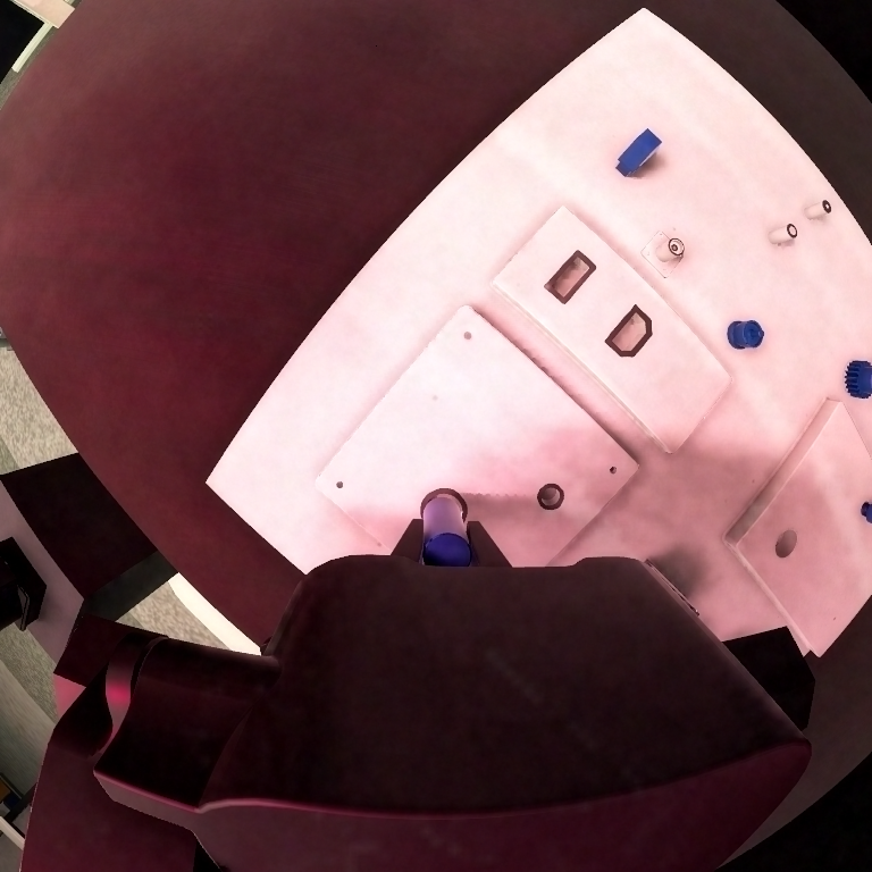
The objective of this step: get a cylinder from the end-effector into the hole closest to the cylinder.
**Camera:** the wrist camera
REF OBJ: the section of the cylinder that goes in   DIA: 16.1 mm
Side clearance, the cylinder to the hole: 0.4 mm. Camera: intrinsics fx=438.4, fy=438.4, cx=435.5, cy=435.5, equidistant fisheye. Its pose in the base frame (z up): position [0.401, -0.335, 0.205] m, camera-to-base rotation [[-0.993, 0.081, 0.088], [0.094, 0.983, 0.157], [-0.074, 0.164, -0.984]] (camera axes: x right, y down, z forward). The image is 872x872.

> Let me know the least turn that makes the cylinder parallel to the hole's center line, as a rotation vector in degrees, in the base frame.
[-3, 6, 0]
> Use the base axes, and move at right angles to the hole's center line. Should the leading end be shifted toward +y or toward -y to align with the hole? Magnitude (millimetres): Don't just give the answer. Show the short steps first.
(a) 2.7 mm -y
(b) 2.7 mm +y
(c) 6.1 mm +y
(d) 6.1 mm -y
Move to the right ≈ 0.6 mm, along [-0.97, 0.25, 0.00]
Move further from the camera ≈ 2.6 mm, along [0.25, 0.97, 0.00]
y: 0.6 × 0.25 + 2.6 × 0.97 = 2.7 mm
So: b
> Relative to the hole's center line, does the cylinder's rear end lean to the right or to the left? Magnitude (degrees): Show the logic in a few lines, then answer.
Leading end at [441, 514]
30 mm back along its center line: [444, 536]
If it were straight, that would be at [436, 542]
The difference has a component of 6.8 px to the right
At about 2.73 px/mm, that's 6.8 / 2.73 = 2.5 mm
Its rear end leans asin(2.5 / 30) = 5° that way, so its leading end points to the left
So: right, 5°
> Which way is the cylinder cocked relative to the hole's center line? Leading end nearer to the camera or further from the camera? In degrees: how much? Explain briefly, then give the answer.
Leading end at [441, 514]
30 mm back along its center line: [444, 536]
If it were straight, that would be at [436, 542]
The difference has a component of 6.3 px nearer to the camera
At about 2.49 px/mm, that's 6.3 / 2.49 = 2.5 mm
Its rear end leans asin(2.5 / 30) = 5° that way, so its leading end points further from the camera
So: further, 5°
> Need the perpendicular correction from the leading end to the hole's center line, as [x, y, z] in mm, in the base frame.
[0.1, 2.7, 0.0]
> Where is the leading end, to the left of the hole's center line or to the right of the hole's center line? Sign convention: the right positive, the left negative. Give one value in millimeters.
-0.6
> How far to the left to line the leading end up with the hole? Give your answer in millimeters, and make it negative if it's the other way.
-0.6
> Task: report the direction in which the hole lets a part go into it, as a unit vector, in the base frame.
[0.00, 0.00, -1.00]
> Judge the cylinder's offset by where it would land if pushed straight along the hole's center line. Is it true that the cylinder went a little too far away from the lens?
No
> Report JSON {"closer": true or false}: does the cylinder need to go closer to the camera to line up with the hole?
{"closer": false}
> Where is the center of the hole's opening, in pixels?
[443, 511]
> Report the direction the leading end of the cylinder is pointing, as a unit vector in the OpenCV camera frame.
[-0.02, -0.09, 1.00]
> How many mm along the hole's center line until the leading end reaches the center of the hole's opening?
12.1 mm
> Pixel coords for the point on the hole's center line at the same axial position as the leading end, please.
[442, 520]
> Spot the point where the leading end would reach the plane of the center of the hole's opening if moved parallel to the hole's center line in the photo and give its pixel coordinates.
[443, 505]
